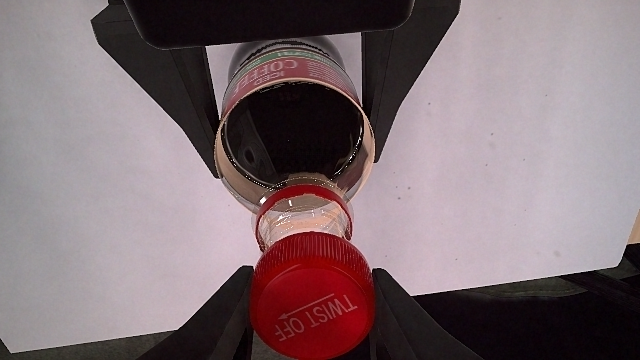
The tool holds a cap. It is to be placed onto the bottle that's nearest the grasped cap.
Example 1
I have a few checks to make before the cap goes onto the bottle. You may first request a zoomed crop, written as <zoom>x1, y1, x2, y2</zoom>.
<zoom>200, 110, 450, 360</zoom>
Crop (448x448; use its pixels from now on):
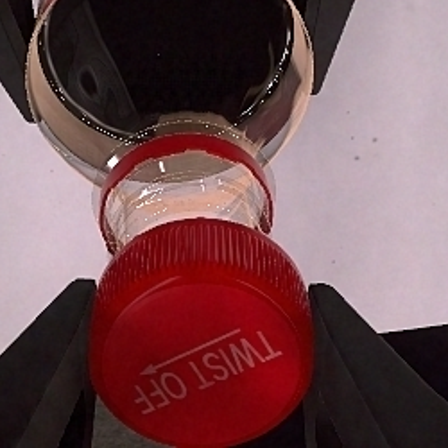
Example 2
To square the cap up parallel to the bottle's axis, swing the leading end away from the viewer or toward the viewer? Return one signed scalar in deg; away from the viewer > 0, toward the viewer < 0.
-10
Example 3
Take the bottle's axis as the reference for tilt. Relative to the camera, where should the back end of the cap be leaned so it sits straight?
Away from the camera
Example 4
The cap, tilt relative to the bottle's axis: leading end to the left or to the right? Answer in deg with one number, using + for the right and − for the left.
+4
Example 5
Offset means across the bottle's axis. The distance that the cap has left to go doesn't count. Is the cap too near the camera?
Yes
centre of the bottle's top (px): (192, 265)
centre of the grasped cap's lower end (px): (201, 308)
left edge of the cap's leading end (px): (96, 317)
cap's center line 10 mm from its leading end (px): (201, 354)
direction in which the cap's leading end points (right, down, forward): [-0.01, -0.39, 0.92]
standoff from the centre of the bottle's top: 0.017 m
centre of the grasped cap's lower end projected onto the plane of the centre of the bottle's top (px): (192, 231)
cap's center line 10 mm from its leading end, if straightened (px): (208, 364)
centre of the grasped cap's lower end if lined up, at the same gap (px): (200, 343)
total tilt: 11°
